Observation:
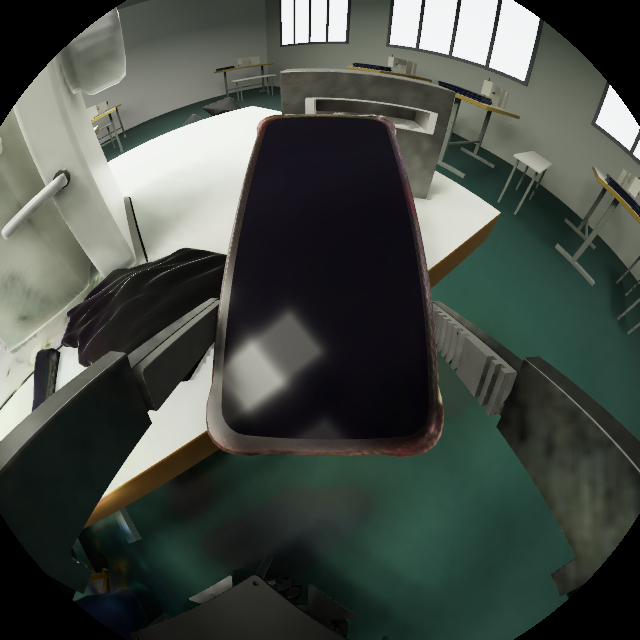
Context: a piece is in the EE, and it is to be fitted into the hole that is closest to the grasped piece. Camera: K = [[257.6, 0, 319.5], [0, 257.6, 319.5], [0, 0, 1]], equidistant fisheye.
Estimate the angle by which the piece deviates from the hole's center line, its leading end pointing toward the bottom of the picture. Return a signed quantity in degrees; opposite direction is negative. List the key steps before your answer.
Leading end at (326, 121)
50 mm back along its center line: (326, 168)
If it were straight, that would be at (325, 145)
The difference has a component of 24.7 px toward the bottom of the picture
At about 1.77 px/mm, that's 24.7 / 1.77 = 14.0 mm
Its rear end leans asin(14.0 / 50) = 16° that way, so its leading end points toward the top of the picture
Final answer: -16
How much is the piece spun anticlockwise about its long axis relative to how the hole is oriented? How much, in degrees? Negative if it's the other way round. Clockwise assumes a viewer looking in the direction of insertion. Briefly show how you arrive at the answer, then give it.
Across its leading end, its midline runs from (270, 123) to (382, 124)
Matched to the hole, that would run from (270, 122) to (382, 125)
So it's rolled about 1° anticlockwise
Final answer: 1
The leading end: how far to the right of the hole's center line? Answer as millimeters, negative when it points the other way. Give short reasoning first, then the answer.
Leading end at (326, 121), hole at (373, 113)
Gap along the axis ≈ 24.9 mm
Pushed straight in, it lands at (326, 113)
Its miss has a component of 46.4 px to the left
Scale that way ≈ 1.41 px/mm
Offset = 46.4 / 1.41 = 32.9 mm
Final answer: -32.9
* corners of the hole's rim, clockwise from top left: (314, 99), (430, 112), (426, 131), (313, 119)
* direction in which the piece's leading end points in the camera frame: [0.01, -0.96, 0.27]
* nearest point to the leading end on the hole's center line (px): (378, 120)
